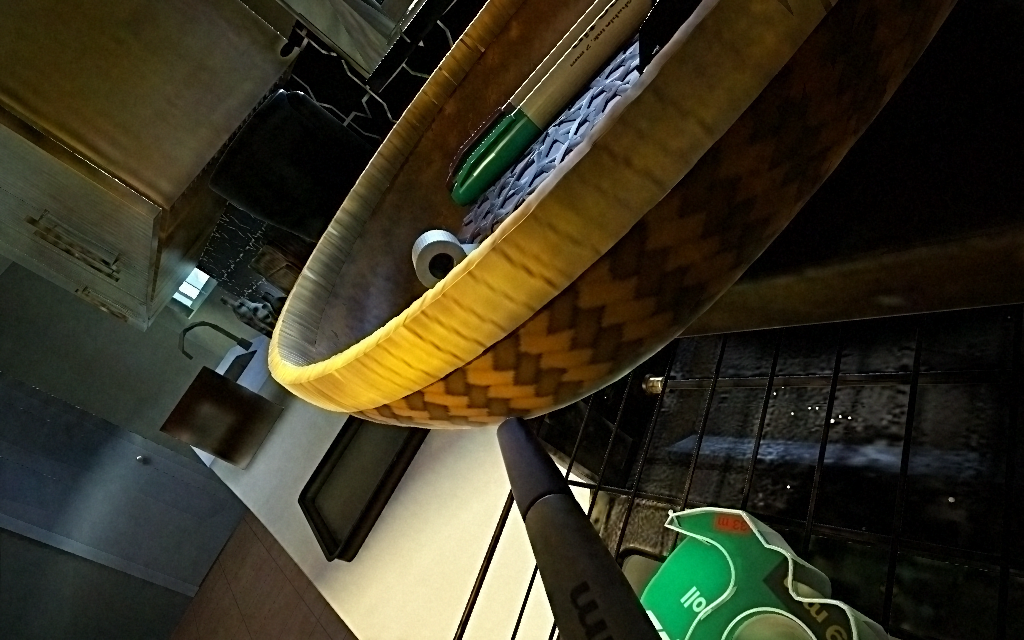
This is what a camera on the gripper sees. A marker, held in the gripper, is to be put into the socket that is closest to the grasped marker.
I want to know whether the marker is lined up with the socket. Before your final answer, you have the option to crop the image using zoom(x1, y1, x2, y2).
zoom(290, 240, 630, 580)
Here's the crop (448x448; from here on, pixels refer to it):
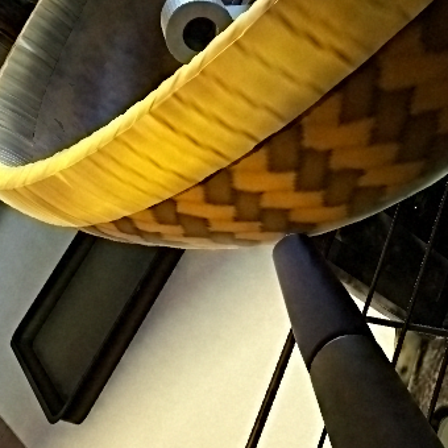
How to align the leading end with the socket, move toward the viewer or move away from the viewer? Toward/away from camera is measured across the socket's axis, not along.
Toward
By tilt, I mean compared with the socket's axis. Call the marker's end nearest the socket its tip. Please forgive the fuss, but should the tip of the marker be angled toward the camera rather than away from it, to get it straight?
No
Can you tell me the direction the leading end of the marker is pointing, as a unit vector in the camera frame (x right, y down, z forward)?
[-0.26, -0.39, 0.88]
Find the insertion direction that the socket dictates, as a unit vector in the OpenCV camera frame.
[-0.23, -0.36, 0.90]
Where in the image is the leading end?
(293, 251)
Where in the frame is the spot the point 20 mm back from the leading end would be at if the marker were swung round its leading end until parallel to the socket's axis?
(328, 333)
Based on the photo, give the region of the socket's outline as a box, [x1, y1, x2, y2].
[182, 16, 218, 52]
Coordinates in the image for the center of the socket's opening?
(200, 34)
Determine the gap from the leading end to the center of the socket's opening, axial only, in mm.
106
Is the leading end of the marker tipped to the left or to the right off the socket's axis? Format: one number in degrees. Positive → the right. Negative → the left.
-1
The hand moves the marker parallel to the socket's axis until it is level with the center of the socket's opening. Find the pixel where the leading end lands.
(205, 47)
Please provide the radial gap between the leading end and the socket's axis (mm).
4
